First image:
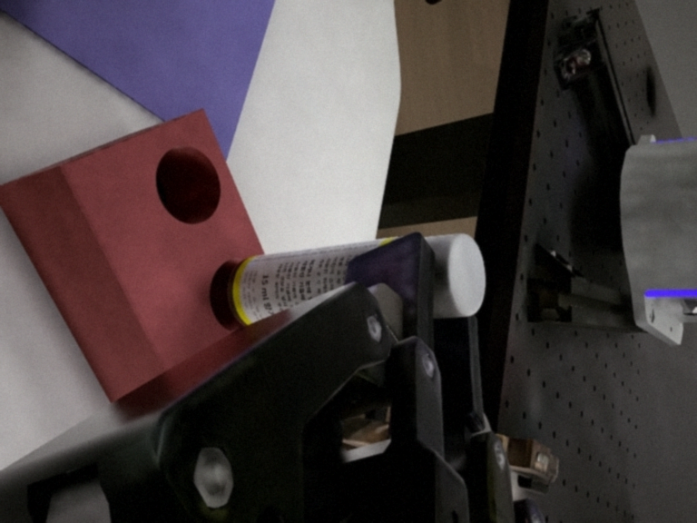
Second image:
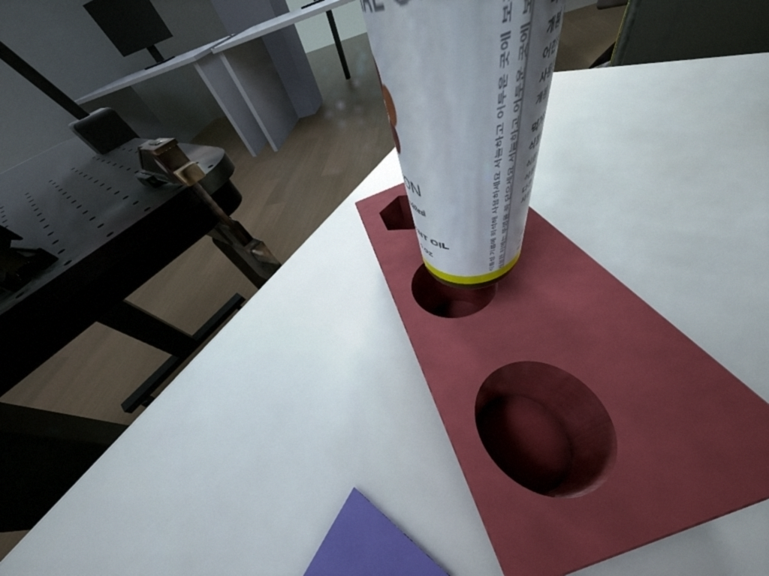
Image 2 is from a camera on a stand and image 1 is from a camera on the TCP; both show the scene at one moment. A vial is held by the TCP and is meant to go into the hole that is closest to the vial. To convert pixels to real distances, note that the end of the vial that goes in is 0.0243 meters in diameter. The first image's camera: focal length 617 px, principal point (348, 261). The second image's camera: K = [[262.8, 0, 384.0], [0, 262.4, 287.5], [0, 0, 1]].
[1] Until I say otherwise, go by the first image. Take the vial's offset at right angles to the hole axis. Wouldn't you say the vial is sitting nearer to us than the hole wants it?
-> Yes
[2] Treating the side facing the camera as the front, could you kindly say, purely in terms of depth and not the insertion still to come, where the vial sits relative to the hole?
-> In front of it
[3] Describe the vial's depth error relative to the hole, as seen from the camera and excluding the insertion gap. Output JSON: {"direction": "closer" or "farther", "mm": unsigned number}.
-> {"direction": "closer", "mm": 4.9}
